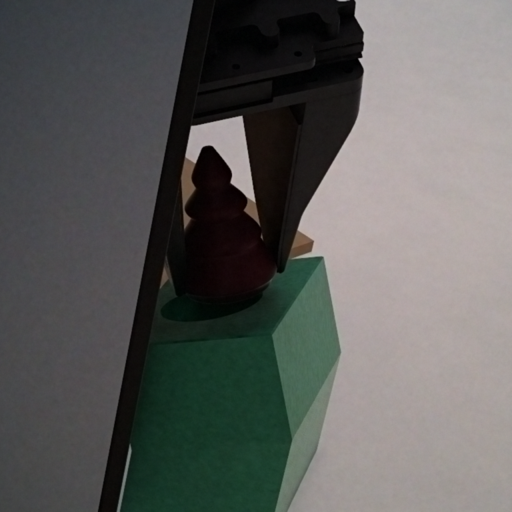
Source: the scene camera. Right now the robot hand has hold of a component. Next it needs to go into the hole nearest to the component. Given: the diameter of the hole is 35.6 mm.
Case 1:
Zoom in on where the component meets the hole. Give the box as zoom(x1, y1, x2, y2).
zoom(80, 100, 360, 380)
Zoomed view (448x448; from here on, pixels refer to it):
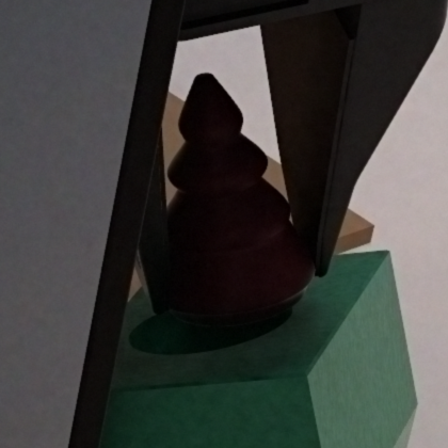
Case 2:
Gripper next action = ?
Tilt the component's back end 3° left and 4° farther from the camera, pivoting on its leading end. Shift the component 6.5 mm left and 2.5 mm farther from the camera. Then slide it straight in.
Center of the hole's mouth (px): x=210, y=323
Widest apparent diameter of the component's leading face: 138 px
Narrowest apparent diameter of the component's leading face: 51 px
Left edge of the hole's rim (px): x=128, y=340
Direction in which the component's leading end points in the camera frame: [0.13, 0.92, 0.36]
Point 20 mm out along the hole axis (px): x=192, y=235
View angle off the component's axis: 68°
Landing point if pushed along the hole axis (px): x=241, y=321
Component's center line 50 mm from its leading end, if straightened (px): x=193, y=78
